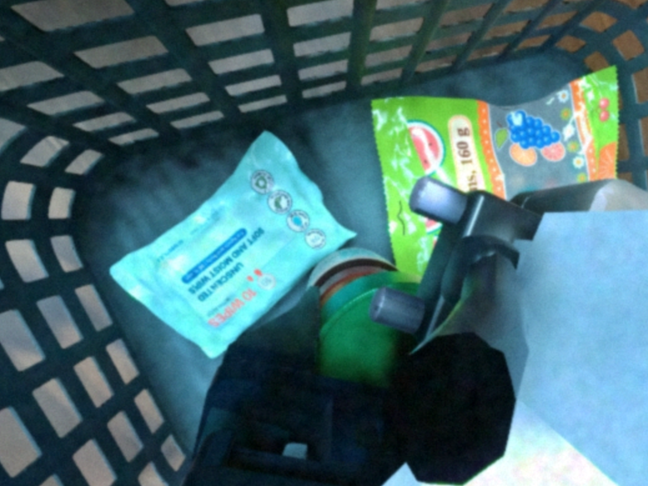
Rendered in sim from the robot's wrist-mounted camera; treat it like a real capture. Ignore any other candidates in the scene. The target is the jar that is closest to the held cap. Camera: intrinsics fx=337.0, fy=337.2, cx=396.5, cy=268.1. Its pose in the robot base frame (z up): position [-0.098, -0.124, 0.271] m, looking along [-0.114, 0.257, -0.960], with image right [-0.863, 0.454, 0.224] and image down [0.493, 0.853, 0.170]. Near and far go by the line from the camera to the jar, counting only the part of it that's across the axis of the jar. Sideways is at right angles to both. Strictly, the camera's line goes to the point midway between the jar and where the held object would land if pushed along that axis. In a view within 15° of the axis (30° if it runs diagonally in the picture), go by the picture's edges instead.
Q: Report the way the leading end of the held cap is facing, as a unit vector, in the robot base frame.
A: [0.01, 0.01, -1.00]

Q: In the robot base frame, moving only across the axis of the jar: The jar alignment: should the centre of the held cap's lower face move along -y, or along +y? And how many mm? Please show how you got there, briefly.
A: Move right ≈ -4.4 mm, along [-1.00, 0.09, 0.00]
Move to the far side ≈ 0.6 mm, along [0.09, 1.00, 0.00]
y: -4.4 × 0.09 + 0.6 × 1.0 = 0.2 mm
So: +y, 0.2 mm

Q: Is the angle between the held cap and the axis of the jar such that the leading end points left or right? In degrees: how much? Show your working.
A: Leading end at (390, 352)
10 mm back along its center line: (395, 362)
If it were straight, that would be at (395, 362)
The difference has a component of 0.2 px right
At about 2.64 px/mm, that's 0.2 / 2.64 = 0.1 mm
Its tail end leans asin(0.1 / 10) = 1° that way, so its leading end points left
So: Left, 1 degree

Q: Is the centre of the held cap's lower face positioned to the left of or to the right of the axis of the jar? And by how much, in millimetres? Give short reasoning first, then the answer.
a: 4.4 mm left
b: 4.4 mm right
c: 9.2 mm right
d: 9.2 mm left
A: Leading end at (390, 352), jar at (368, 328)
Gap along the axis ≈ 35.2 mm
Pushed straight on, it lands at (375, 323)
Its miss has a component of 8.7 px right
Scale that way ≈ 1.98 px/mm
Offset = 8.7 / 1.98 = 4.4 mm
So: b

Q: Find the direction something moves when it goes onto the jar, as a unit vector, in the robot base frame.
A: [0.00, 0.00, -1.00]

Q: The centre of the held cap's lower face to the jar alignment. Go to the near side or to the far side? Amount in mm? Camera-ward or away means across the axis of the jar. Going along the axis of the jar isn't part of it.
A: Far side, 0.6 mm

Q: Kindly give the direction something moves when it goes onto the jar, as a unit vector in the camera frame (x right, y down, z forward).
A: [-0.22, -0.17, 0.96]

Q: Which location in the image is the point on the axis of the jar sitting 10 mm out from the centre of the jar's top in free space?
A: (371, 335)

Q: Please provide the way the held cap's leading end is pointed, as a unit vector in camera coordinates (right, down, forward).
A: [-0.23, -0.16, 0.96]

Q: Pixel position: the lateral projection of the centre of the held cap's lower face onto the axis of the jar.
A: (380, 358)
